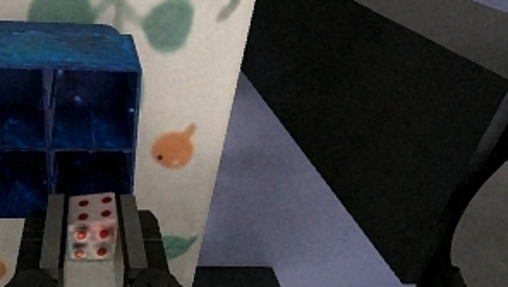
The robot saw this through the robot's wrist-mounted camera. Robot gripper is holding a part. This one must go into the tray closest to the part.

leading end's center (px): [91, 210]
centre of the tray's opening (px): [90, 185]
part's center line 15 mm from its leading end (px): [92, 239]
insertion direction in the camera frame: [-0.09, -0.52, 0.85]
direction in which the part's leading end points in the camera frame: [-0.10, -0.53, 0.84]
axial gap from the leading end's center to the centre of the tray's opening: 11.9 mm
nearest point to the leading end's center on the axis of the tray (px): [91, 204]
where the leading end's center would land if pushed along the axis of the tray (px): [91, 190]
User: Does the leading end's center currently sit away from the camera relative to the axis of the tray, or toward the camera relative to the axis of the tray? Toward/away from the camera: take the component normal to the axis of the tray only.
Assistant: away
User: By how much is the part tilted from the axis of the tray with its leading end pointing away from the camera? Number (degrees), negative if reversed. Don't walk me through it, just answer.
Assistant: -1
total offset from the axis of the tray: 2.2 mm
